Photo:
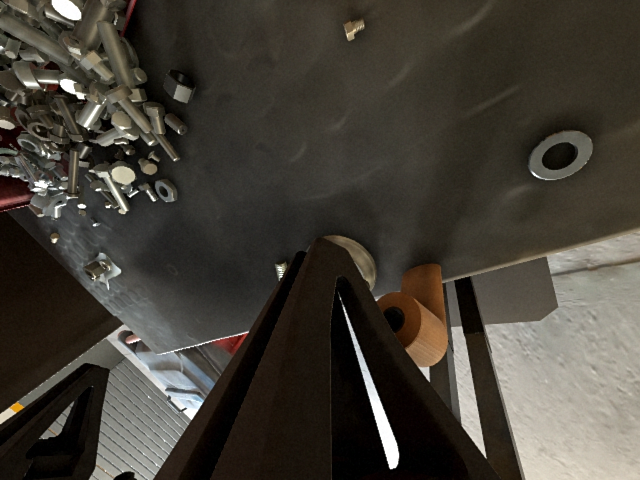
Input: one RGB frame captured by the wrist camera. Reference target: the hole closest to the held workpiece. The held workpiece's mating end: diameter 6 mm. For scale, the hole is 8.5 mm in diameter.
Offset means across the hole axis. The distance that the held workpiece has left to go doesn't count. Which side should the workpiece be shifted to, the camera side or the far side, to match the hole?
The camera side, 11.3 mm.
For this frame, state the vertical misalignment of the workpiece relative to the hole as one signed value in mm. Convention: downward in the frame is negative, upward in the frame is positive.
+4.0 mm
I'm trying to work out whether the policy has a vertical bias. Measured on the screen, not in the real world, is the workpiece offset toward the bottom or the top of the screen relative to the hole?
Top
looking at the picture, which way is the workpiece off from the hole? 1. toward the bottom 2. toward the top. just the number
2
